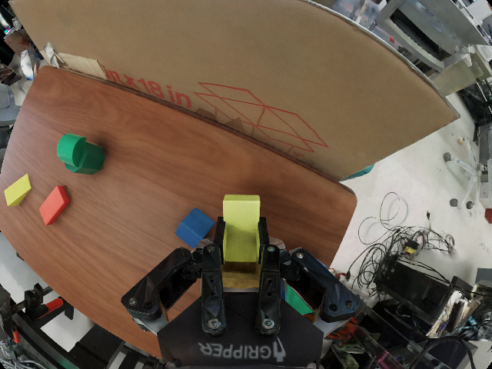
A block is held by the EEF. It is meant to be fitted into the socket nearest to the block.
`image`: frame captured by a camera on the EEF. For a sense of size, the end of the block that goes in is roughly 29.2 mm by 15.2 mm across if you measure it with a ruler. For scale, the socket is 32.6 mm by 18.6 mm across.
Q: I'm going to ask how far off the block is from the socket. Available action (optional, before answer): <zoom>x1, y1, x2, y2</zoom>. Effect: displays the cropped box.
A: <zoom>190, 170, 320, 300</zoom>
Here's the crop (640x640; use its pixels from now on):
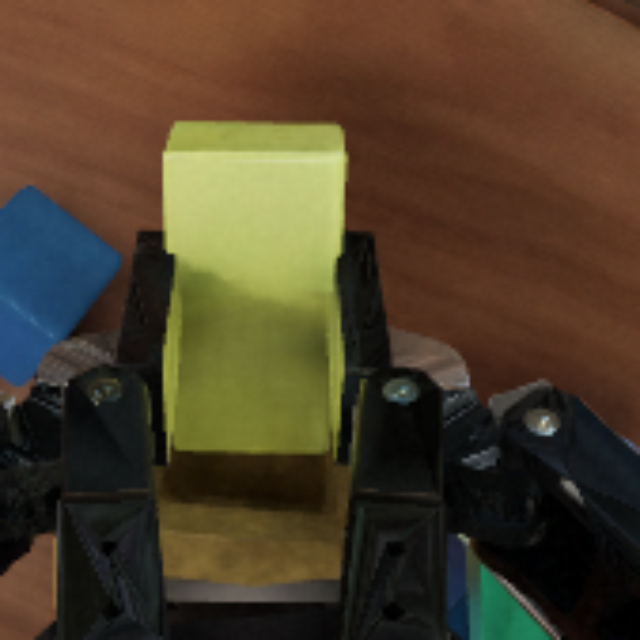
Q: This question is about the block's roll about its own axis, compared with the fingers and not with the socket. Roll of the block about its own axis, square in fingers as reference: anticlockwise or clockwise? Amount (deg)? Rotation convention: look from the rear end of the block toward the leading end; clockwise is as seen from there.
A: 0°
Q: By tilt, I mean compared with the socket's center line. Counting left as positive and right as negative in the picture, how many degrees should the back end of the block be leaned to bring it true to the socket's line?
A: -6°
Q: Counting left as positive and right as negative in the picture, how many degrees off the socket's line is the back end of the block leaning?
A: 6°
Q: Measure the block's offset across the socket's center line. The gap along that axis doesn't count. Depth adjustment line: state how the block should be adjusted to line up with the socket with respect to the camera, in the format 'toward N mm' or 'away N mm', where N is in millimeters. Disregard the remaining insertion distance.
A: toward 8 mm
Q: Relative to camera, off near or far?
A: Far
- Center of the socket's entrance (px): x=249, y=476
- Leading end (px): x=252, y=431
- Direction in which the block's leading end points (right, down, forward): [-0.02, 0.96, 0.29]
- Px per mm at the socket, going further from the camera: 3.4
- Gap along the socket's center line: 5 mm
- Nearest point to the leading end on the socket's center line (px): x=252, y=457
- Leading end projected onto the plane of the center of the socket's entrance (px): x=250, y=450
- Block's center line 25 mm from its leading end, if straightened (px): x=268, y=322
